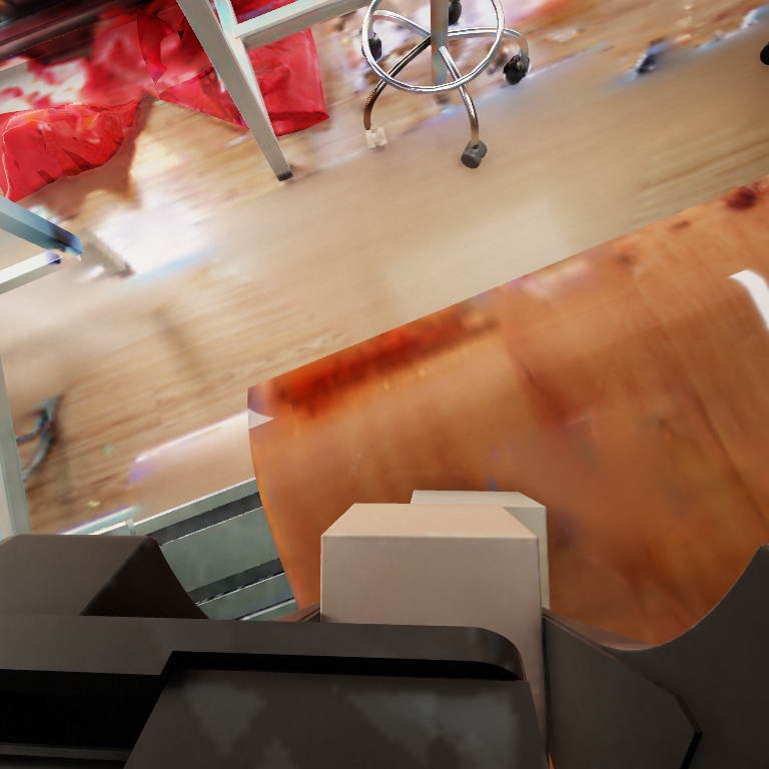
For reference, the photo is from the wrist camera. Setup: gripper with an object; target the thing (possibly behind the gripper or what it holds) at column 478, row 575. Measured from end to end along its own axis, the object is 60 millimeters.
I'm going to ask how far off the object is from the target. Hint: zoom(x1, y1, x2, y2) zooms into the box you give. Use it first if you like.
zoom(160, 319, 610, 769)
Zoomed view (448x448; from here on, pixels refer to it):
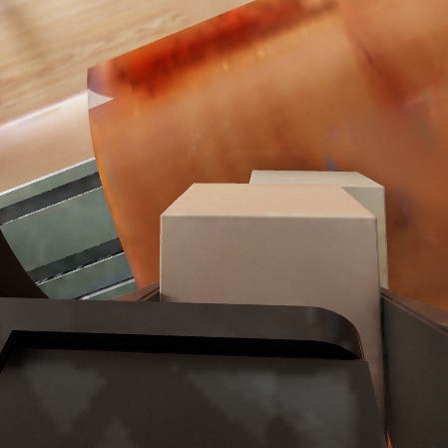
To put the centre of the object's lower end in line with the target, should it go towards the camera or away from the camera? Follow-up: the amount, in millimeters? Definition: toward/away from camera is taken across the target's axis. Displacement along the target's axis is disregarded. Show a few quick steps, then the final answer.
Leading end at (266, 258), target at (317, 255)
Gap along the axis ≈ 17.2 mm
Pushed straight on, it lands at (265, 246)
Its miss has a component of 17.2 px towards the camera
Scale that way ≈ 2.42 px/mm
Offset = 17.2 / 2.42 = 7.1 mm
So: 7.1 mm away
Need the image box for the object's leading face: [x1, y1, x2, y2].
[192, 182, 344, 340]
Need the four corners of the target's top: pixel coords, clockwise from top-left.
(248, 183), (385, 185), (391, 332), (248, 325)
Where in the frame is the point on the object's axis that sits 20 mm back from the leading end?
(266, 276)
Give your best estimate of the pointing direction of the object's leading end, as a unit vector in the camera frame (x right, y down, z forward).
[0.08, 0.12, 0.99]
